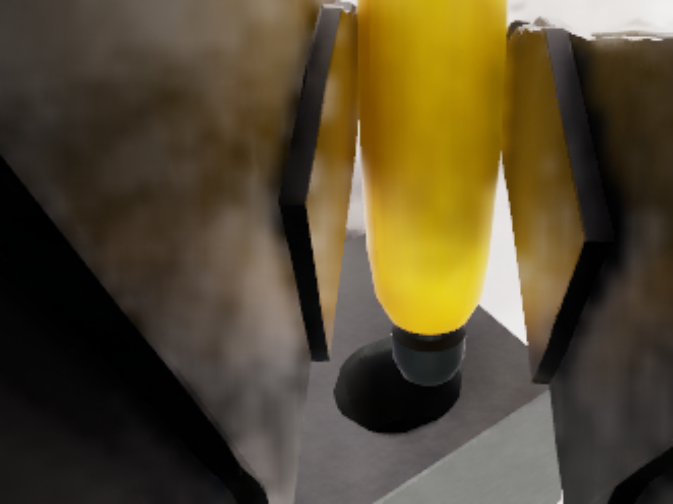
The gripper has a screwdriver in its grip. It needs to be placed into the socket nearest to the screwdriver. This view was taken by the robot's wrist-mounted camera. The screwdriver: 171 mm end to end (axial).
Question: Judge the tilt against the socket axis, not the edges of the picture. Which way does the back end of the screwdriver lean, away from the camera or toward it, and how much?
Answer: Away from the camera, 7 degrees.

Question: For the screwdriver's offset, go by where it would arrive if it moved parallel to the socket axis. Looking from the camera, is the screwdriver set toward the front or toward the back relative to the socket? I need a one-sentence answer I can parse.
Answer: It is set toward the front.

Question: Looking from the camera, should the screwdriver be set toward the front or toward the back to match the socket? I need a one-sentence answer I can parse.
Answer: It should be set toward the back.
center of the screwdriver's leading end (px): (428, 371)
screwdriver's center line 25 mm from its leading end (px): (430, 244)
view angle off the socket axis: 42 degrees
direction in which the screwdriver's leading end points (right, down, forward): [-0.03, 0.87, 0.49]
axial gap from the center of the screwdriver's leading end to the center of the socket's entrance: 5.7 mm
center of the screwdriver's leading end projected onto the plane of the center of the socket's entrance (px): (431, 393)
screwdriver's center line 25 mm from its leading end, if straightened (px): (413, 256)
